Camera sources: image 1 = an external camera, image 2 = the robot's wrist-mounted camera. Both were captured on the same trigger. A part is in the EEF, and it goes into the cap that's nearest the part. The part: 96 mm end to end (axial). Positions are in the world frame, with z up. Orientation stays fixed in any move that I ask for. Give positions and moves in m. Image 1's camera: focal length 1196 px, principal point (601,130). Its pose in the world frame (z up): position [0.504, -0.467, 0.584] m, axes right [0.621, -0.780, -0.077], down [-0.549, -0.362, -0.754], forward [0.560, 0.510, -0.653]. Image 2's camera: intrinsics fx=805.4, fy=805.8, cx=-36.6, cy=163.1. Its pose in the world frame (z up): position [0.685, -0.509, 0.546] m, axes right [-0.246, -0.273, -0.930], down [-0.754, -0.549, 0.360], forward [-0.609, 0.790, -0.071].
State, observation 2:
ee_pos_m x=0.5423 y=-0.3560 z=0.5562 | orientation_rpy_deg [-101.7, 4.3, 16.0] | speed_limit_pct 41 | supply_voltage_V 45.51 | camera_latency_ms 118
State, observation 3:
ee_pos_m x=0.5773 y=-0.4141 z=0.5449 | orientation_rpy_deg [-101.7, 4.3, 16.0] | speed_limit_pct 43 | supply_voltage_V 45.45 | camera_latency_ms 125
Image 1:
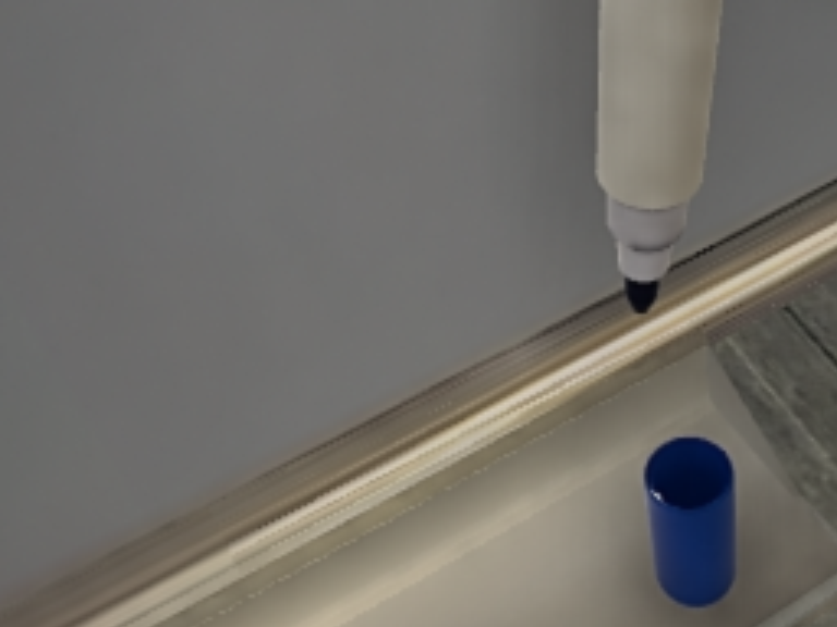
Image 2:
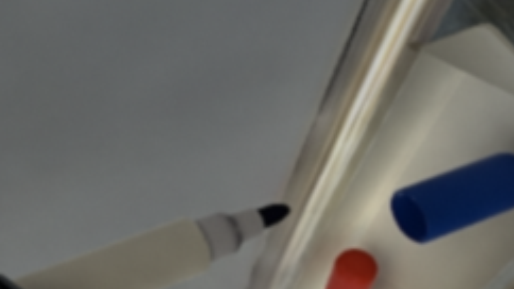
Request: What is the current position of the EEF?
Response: x=0.5773 y=-0.4141 z=0.5449

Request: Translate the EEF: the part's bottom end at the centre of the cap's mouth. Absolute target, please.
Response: x=0.5730 y=-0.4232 z=0.5261

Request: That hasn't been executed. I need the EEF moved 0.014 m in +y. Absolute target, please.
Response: x=0.5773 y=-0.4001 z=0.5449
